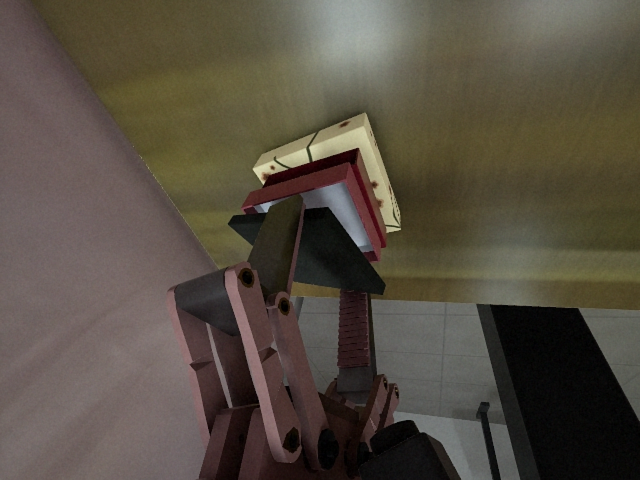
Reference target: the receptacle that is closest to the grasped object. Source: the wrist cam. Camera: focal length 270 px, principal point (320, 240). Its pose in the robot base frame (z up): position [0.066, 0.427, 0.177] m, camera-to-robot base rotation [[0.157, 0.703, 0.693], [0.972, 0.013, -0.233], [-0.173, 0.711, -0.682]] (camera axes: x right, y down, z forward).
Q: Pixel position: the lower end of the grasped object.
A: (309, 249)

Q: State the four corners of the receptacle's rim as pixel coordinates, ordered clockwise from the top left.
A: (242, 209), (344, 180), (378, 260), (291, 273)

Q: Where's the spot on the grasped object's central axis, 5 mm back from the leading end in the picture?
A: (306, 255)

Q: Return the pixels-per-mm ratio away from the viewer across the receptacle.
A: 0.9

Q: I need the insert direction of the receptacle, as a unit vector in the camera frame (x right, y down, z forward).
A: [0.17, -0.71, 0.68]

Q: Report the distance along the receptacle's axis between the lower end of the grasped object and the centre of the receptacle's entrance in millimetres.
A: 29 mm

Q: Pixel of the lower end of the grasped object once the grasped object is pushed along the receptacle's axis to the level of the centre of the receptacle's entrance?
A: (317, 220)

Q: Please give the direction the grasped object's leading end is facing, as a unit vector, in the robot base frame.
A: [-0.20, 0.25, -0.95]

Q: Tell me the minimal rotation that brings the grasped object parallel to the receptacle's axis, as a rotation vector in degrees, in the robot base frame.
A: [-15, -11, 0]

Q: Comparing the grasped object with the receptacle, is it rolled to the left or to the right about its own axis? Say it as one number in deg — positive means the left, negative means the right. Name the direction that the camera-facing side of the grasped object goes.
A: 5

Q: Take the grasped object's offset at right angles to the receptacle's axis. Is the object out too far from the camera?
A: No

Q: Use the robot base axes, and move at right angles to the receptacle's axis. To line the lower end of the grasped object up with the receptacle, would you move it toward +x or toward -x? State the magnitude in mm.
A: +x, 16 mm

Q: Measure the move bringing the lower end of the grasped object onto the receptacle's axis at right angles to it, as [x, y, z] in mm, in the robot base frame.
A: [16.2, -6.1, 0.0]

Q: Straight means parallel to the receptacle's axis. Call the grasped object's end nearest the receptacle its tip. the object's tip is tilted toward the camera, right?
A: yes

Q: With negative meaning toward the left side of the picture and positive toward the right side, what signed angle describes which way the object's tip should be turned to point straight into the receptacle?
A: -10°

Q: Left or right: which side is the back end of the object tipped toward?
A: Left
